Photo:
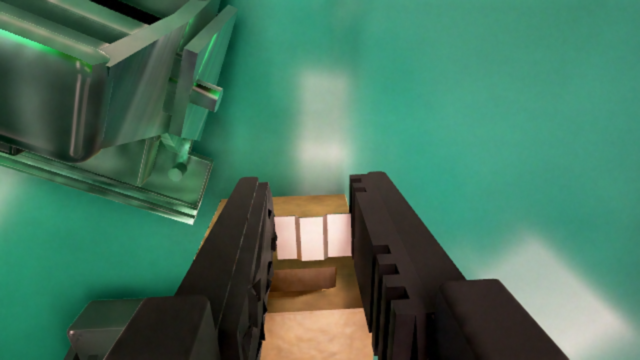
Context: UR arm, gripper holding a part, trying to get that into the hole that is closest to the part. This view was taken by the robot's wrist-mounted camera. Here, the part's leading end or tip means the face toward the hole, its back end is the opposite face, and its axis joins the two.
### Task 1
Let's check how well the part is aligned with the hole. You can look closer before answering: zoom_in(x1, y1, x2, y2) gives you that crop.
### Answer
zoom_in(180, 60, 480, 360)
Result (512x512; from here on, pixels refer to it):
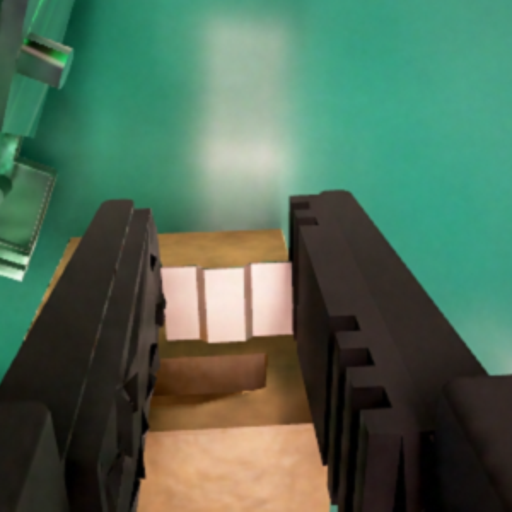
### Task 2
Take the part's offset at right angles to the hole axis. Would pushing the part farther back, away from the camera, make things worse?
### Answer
Yes
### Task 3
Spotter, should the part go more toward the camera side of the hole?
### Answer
Yes
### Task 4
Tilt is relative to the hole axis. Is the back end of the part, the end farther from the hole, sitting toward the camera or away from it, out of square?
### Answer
Away from it
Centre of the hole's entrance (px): (178, 380)
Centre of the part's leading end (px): (232, 334)
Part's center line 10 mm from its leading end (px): (229, 263)
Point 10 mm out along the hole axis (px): (172, 313)
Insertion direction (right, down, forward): [0.02, 0.91, 0.41]
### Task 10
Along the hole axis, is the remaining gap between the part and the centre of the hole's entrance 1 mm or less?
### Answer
No
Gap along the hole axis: 4.3 mm
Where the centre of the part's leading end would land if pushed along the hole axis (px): (233, 361)
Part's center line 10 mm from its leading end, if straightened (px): (230, 265)
